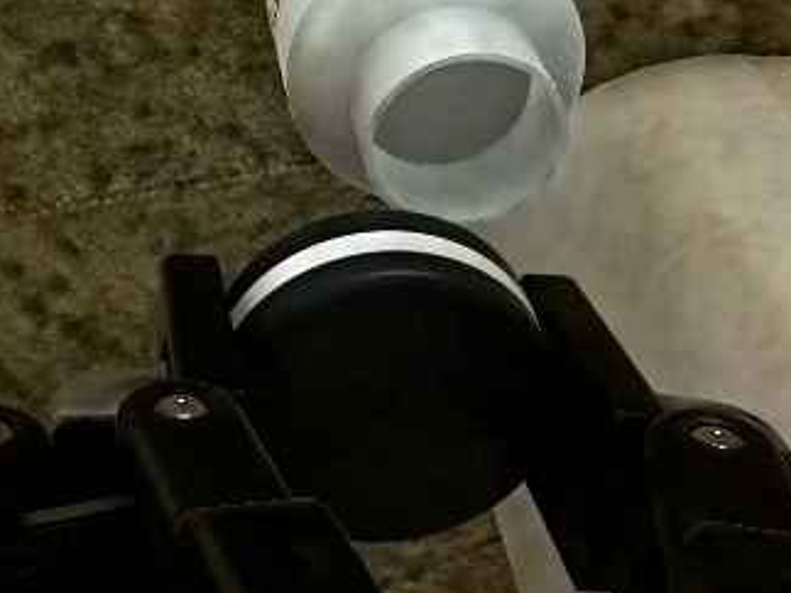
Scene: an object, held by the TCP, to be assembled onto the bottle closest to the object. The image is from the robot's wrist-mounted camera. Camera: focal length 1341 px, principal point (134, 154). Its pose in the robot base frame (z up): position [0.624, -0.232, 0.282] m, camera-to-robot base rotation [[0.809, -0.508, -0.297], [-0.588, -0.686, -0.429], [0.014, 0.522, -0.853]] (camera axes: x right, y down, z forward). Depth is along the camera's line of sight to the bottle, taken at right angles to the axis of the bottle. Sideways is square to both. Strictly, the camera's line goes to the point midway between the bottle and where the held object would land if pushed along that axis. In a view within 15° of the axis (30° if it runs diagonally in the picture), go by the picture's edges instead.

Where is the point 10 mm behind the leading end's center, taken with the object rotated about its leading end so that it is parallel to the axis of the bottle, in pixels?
(383, 400)

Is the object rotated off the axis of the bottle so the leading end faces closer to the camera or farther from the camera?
farther

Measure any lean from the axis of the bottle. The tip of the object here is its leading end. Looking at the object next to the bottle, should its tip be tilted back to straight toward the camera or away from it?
Its tip should be tilted back toward the camera.

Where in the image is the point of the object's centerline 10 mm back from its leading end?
(382, 395)

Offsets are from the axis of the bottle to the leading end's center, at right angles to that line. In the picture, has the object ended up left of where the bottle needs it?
Yes

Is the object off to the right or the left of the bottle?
It's off to the left.

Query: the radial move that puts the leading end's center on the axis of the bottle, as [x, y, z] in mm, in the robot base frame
[18.7, -13.1, 0.0]

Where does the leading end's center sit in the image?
(369, 345)

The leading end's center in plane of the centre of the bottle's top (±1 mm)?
no

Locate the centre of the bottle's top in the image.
(466, 143)

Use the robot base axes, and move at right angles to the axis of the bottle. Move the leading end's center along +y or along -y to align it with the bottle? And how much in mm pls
13.1 mm -y

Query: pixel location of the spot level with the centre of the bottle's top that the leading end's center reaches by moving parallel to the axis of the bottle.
(319, 147)

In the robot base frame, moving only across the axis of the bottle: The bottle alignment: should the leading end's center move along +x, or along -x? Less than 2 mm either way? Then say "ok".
+x

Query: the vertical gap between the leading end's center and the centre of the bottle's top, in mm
47.9

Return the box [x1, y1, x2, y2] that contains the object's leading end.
[211, 207, 531, 469]
